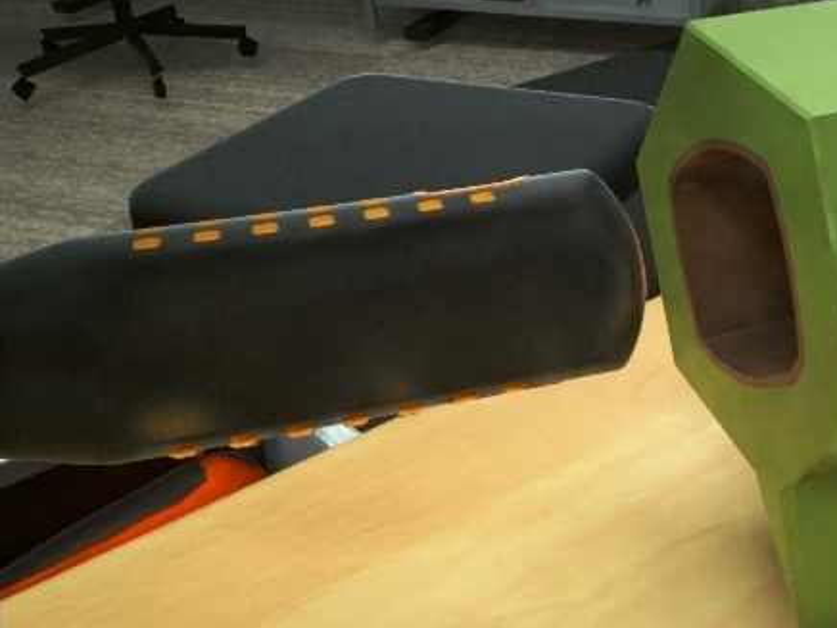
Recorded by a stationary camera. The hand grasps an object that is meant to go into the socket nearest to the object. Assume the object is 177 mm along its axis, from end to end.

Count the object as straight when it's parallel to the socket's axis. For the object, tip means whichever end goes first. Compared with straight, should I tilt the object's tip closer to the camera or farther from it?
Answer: Farther from the camera.

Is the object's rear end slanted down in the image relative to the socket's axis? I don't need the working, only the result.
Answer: no

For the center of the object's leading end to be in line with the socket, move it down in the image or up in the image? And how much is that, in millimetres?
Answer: 2.6 mm down

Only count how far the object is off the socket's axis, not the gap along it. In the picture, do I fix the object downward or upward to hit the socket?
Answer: Fix it downward in the picture.

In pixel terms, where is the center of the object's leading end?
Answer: [637, 264]

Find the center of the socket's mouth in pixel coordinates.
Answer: [730, 263]

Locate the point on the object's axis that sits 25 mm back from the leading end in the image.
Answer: [448, 296]

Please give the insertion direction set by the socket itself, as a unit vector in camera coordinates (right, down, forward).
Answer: [0.93, -0.19, 0.33]

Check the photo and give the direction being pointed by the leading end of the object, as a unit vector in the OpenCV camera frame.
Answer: [0.95, -0.15, 0.28]

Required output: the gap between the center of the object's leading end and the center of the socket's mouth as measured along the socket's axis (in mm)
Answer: 13.3

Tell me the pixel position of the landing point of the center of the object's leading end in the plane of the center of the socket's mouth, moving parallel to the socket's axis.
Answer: [728, 244]
